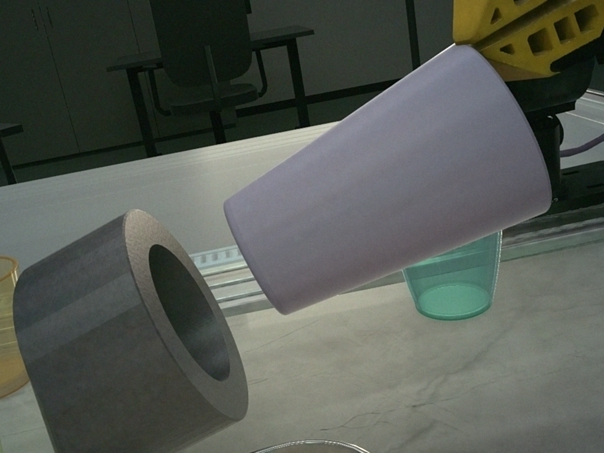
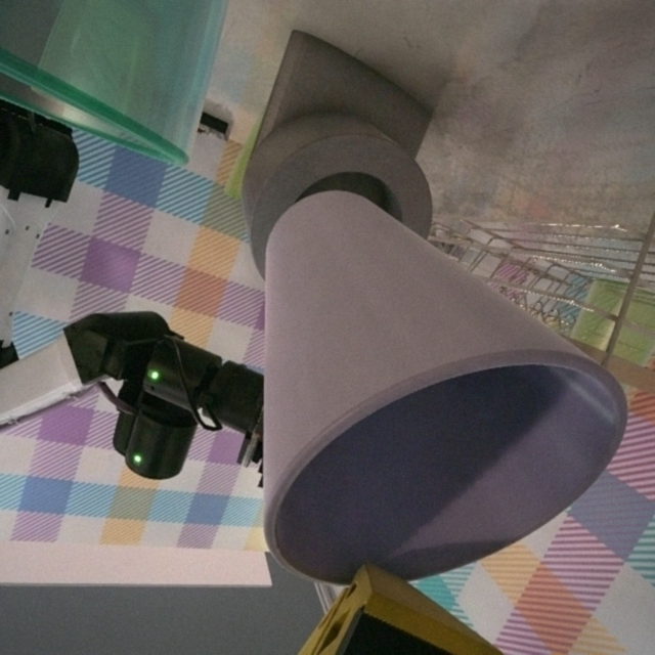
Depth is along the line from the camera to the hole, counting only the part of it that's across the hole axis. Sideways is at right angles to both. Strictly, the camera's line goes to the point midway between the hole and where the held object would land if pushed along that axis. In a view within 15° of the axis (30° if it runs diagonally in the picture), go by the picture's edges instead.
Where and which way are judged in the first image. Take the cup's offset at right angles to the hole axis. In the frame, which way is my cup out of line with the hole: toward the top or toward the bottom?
top

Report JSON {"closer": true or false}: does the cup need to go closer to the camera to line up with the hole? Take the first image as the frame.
{"closer": true}

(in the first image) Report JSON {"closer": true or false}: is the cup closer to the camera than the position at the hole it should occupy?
{"closer": false}

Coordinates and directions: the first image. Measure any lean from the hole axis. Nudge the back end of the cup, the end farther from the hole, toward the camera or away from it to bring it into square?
Toward the camera

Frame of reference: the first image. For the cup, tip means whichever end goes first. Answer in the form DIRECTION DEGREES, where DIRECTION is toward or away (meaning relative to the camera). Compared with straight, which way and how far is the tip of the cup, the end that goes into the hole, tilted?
toward 2.0

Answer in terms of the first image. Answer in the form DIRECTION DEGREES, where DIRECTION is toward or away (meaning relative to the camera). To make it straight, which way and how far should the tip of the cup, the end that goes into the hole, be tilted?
away 2.0
